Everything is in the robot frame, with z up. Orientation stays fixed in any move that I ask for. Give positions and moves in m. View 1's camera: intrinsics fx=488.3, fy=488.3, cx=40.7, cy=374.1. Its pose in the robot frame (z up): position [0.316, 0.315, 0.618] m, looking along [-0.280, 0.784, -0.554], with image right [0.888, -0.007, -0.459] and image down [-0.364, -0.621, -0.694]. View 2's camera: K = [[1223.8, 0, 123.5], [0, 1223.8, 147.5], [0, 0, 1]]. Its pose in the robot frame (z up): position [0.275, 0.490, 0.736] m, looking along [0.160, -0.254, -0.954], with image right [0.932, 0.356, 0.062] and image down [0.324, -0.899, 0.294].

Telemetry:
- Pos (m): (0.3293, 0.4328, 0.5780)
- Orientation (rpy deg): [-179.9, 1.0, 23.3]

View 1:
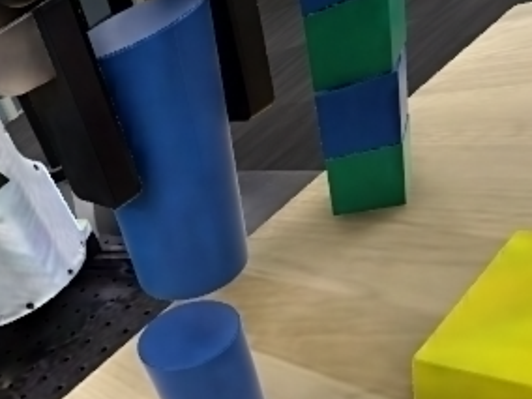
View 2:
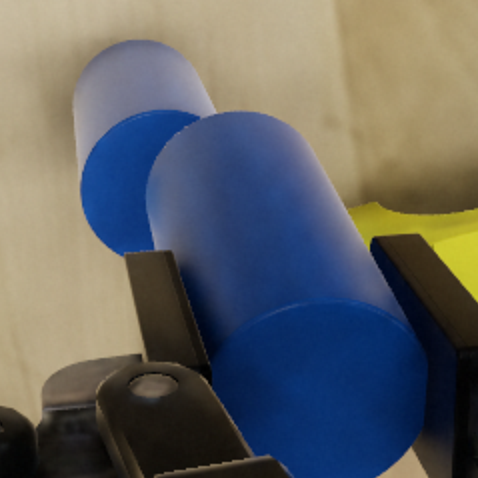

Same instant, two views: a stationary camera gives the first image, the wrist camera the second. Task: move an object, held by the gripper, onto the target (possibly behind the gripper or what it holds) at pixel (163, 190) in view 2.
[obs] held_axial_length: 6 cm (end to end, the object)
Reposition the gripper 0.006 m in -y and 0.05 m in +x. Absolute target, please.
(0.3793, 0.4268, 0.5780)
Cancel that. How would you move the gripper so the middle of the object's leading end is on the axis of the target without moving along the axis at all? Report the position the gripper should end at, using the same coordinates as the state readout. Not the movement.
(0.3213, 0.4248, 0.5780)
